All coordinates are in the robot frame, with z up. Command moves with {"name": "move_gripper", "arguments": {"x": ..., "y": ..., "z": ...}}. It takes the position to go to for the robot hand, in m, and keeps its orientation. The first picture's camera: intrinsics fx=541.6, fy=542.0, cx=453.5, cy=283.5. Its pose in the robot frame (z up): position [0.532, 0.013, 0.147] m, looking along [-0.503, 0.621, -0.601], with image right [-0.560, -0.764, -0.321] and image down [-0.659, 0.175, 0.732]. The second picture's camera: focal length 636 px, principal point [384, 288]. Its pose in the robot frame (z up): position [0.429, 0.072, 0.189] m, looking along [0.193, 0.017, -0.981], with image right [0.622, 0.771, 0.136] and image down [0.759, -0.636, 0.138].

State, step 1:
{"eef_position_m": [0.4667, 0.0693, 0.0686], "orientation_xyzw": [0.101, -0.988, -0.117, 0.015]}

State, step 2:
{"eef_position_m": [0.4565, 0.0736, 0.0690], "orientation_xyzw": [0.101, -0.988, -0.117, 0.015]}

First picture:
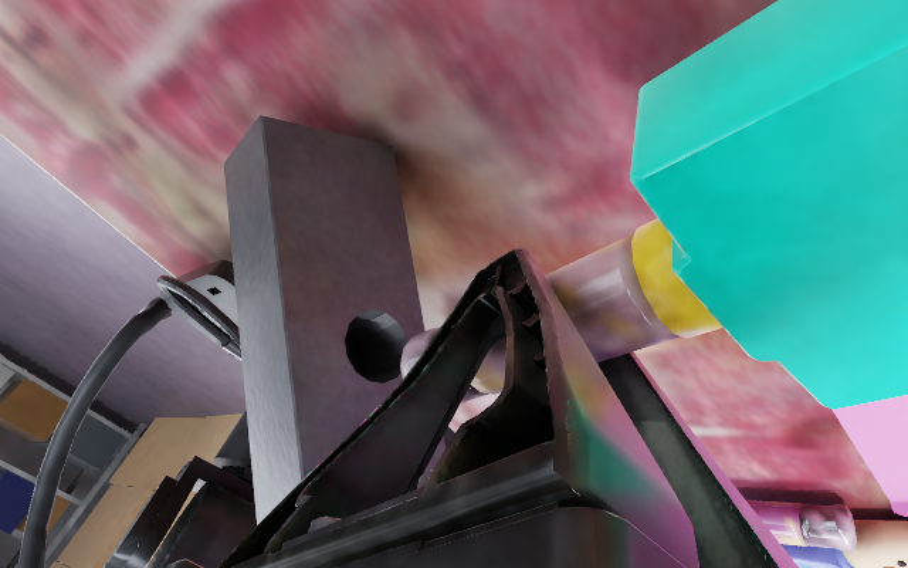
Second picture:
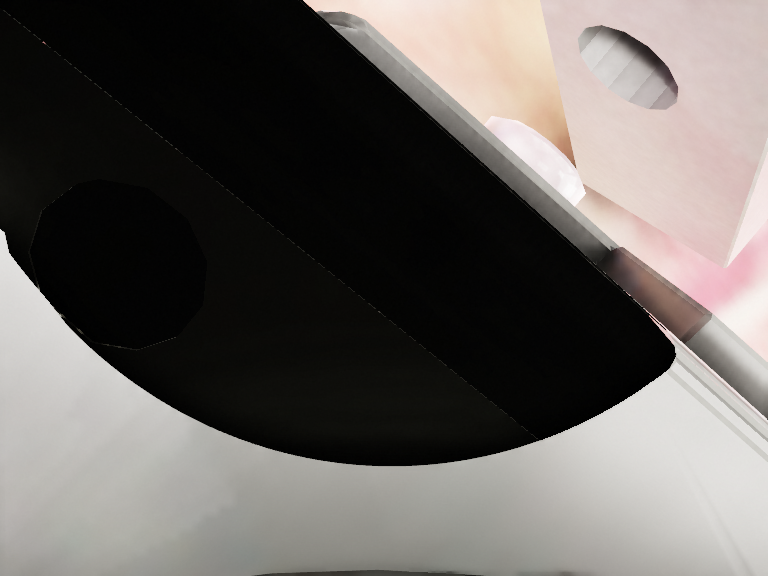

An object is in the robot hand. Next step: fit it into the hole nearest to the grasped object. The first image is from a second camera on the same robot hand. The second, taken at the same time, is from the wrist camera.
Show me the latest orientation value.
[0.101, -0.988, -0.117, 0.015]
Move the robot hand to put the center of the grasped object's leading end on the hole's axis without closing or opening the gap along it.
{"name": "move_gripper", "arguments": {"x": 0.4620, "y": 0.0747, "z": 0.0571}}
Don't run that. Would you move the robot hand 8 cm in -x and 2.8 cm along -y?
{"name": "move_gripper", "arguments": {"x": 0.3765, "y": 0.0456, "z": 0.0690}}
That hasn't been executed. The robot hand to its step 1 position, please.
{"name": "move_gripper", "arguments": {"x": 0.4667, "y": 0.0693, "z": 0.0686}}
